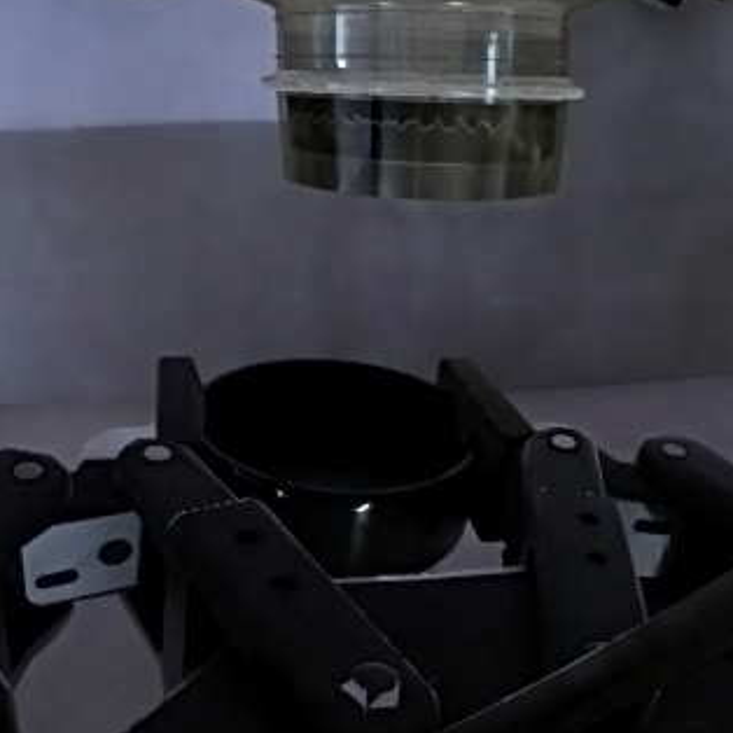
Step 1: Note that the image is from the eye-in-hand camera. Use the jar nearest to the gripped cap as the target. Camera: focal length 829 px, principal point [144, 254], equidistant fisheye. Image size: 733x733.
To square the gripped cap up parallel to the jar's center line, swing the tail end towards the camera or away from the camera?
Towards

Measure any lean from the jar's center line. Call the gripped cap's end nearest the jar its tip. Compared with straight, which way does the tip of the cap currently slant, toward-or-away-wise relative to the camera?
Toward the camera

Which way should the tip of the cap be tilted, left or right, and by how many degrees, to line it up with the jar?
Left, 3 degrees

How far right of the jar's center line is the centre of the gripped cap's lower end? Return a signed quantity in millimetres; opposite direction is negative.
-13

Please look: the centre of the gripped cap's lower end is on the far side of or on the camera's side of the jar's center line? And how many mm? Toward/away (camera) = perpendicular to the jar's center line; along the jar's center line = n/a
Unclear from this view: somewhere between 12 mm to the camera's side and 0 mm. I'd look again from closer, or from another side.
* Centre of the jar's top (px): [421, 178]
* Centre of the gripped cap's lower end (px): [336, 415]
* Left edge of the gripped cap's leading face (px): [190, 396]
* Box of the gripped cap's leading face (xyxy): [187, 356, 484, 495]
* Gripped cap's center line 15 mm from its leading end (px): [327, 485]
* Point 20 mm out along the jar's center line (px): [416, 289]
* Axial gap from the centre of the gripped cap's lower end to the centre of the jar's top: 43 mm
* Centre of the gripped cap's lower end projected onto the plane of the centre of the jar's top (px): [345, 180]
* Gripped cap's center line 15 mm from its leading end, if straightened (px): [331, 486]
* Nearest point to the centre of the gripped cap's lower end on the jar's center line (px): [407, 406]
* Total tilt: 4°
